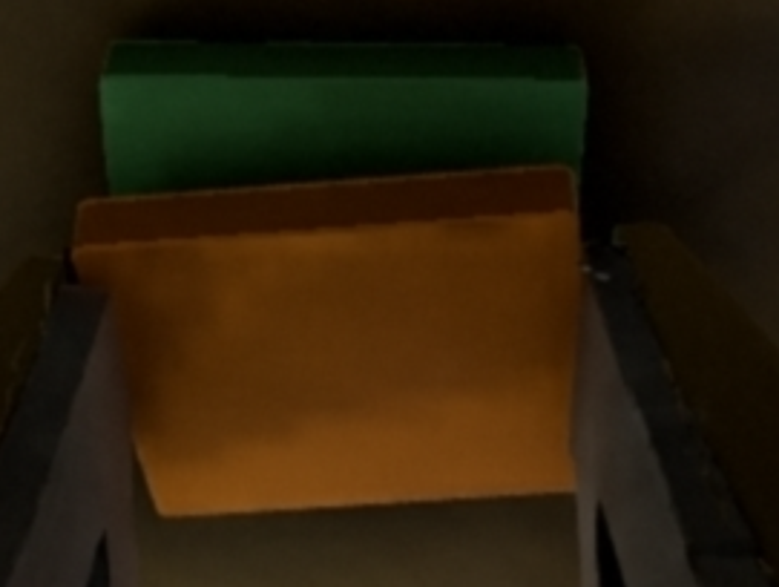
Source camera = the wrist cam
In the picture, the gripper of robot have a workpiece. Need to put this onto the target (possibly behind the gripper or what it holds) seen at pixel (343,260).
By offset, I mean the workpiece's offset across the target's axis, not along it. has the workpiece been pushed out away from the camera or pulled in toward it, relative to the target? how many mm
pushed out away from the camera, 2.7 mm

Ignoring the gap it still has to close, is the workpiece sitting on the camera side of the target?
No

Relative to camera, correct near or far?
Near

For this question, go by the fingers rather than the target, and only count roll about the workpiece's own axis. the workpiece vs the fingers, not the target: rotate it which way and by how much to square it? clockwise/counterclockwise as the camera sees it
clockwise, 4.9°

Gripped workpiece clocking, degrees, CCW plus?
+4.9°

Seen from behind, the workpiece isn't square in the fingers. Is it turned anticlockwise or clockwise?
anticlockwise

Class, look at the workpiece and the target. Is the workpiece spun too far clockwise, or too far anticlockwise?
anticlockwise

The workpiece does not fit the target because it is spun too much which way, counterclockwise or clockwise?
counterclockwise

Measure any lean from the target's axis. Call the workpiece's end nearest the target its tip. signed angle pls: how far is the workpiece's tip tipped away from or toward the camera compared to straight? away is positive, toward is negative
-8.3°
